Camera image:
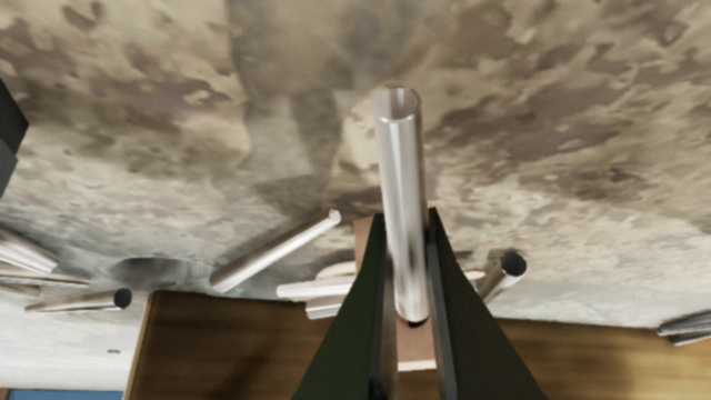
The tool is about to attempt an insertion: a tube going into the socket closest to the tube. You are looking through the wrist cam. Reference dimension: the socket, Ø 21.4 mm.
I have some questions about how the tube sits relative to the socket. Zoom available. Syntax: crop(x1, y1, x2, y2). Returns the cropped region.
crop(310, 210, 480, 380)
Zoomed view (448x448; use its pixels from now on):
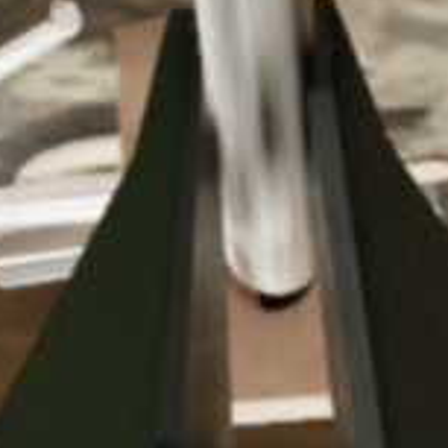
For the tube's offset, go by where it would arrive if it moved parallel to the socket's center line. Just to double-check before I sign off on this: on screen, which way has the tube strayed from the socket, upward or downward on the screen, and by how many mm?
Upward, 2 mm
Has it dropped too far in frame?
No
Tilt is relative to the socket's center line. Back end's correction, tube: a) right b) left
b
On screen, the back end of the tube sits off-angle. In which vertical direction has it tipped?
Up
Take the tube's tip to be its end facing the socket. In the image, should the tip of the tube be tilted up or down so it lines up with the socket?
up
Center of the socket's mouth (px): (269, 258)
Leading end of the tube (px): (274, 243)
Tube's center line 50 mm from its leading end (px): (267, 163)
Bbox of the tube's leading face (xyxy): [223, 193, 326, 294]
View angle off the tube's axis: 15°
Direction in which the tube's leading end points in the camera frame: [0.15, 0.48, 0.87]
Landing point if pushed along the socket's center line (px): (281, 248)
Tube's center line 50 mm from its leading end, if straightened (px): (187, 178)
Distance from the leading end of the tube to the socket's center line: 3 mm
